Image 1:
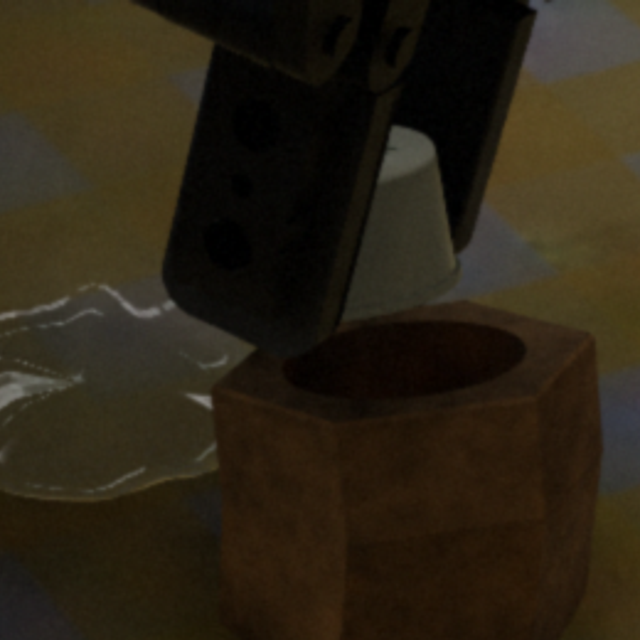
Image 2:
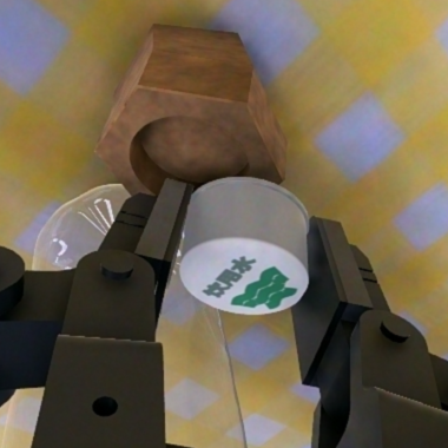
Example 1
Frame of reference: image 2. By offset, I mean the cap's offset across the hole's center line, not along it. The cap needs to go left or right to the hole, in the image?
Left
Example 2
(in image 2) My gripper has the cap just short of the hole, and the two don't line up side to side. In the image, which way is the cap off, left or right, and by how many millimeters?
Right, 17 mm
